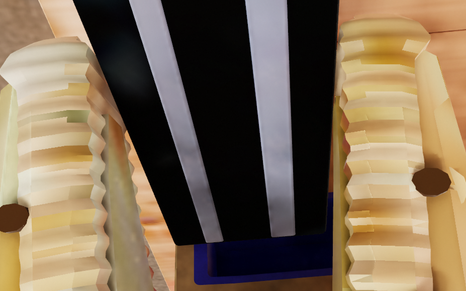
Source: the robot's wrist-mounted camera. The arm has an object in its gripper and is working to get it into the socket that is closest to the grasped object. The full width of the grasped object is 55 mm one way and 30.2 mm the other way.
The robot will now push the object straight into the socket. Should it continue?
Not yet. Move the object 1.04 cm right and 0.47 cm to the near side. Then push it straight in.
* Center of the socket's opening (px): (277, 236)
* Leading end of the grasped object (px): (248, 206)
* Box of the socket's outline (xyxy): [206, 197, 355, 278]
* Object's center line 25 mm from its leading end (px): (241, 168)
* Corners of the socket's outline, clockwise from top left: (206, 208), (341, 197), (355, 265), (207, 278)
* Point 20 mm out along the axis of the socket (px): (276, 208)
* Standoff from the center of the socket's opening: 1.57 cm
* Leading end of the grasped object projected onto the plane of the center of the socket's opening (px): (250, 227)
